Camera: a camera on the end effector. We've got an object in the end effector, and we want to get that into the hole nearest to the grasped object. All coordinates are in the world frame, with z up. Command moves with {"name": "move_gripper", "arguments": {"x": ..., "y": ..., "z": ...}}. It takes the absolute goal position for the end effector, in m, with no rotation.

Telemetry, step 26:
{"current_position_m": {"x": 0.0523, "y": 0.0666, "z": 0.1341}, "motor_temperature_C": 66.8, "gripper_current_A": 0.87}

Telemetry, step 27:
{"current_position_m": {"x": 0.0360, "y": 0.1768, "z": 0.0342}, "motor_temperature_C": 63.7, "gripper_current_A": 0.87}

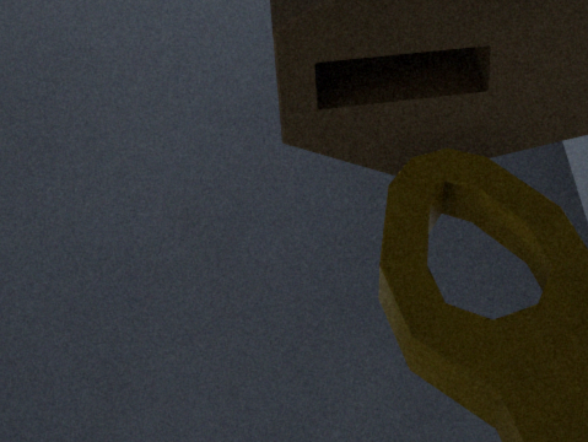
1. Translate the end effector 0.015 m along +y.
{"name": "move_gripper", "arguments": {"x": 0.0360, "y": 0.1918, "z": 0.0342}}

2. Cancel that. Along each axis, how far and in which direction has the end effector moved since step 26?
{"x": -0.0163, "y": 0.1102, "z": -0.0999}

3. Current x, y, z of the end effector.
{"x": 0.0360, "y": 0.1768, "z": 0.0342}
